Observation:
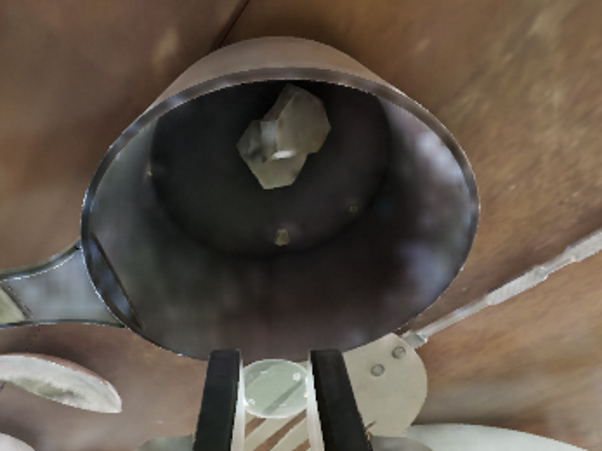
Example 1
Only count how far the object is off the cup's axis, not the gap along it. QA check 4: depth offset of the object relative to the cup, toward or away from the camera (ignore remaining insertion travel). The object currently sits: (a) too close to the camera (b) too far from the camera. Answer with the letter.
b
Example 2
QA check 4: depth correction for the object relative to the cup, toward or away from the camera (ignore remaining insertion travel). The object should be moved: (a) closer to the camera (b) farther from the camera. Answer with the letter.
a
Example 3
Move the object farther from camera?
No
